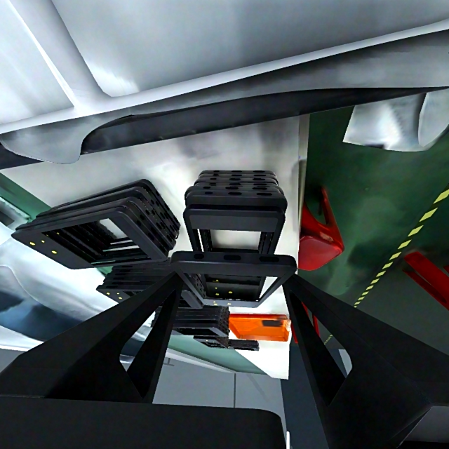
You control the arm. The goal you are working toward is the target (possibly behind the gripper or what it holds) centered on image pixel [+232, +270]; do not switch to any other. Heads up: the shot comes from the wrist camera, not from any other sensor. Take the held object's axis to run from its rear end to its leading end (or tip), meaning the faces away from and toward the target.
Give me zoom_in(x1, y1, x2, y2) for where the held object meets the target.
zoom_in(130, 140, 340, 350)
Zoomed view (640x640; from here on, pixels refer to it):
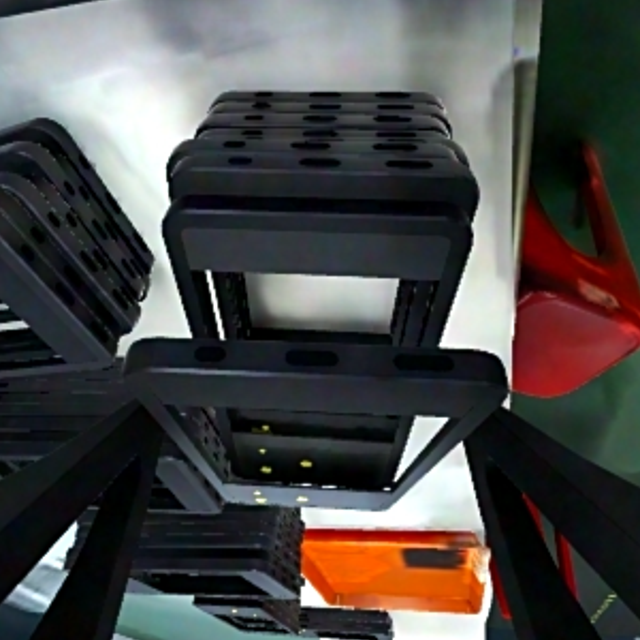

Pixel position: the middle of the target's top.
(311, 397)

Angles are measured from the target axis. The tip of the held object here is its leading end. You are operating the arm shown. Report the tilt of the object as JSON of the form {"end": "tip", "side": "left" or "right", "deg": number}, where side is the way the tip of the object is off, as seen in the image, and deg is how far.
{"end": "tip", "side": "left", "deg": 2}

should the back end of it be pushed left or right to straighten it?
left

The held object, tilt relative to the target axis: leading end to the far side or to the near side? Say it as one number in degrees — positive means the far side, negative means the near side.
-10

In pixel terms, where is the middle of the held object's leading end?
(308, 448)

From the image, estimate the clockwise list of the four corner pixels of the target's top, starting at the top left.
(151, 208), (484, 218), (391, 492), (231, 479)

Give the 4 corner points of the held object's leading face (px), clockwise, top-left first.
(117, 333), (515, 349), (386, 495), (228, 486)

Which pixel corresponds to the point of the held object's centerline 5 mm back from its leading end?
(307, 464)

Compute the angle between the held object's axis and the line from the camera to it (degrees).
77°

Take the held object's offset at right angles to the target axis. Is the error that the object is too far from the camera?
Yes

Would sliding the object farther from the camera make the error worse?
Yes

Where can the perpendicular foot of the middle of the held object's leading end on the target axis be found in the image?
(308, 441)

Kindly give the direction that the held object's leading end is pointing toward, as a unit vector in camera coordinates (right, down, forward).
[0.05, -0.81, 0.59]

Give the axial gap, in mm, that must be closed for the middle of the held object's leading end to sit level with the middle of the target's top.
15.9 mm

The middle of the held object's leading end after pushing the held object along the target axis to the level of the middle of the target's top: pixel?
(310, 404)
